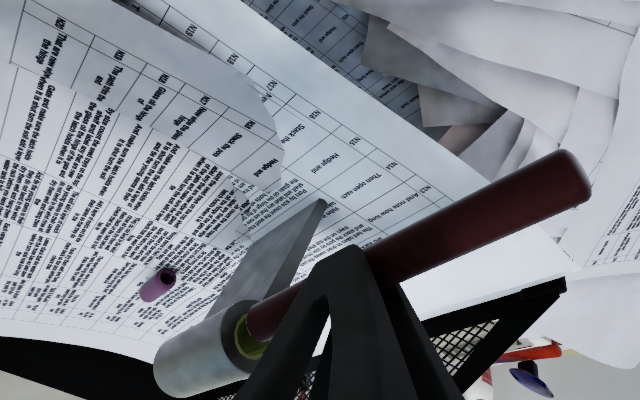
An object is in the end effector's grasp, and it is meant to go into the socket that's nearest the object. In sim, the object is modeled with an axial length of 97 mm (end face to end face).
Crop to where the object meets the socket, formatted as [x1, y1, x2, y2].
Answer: [210, 260, 310, 360]
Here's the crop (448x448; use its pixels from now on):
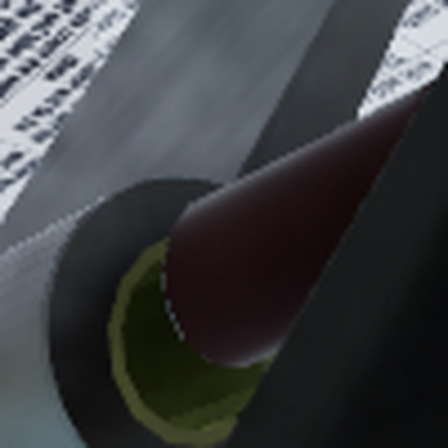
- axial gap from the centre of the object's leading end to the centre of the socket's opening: 3.9 mm

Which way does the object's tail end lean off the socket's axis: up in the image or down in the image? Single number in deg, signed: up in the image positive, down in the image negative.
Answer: 1
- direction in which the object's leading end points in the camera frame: [-0.70, 0.44, 0.56]
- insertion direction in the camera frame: [-0.60, 0.41, 0.69]
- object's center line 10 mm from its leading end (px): (310, 240)

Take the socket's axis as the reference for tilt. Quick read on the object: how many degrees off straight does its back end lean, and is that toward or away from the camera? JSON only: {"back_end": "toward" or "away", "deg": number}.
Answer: {"back_end": "away", "deg": 9}

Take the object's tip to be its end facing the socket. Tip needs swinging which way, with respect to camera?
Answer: Away from the camera.
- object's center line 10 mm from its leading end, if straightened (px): (293, 250)
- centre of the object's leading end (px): (213, 287)
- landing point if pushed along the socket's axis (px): (184, 300)
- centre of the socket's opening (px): (195, 337)
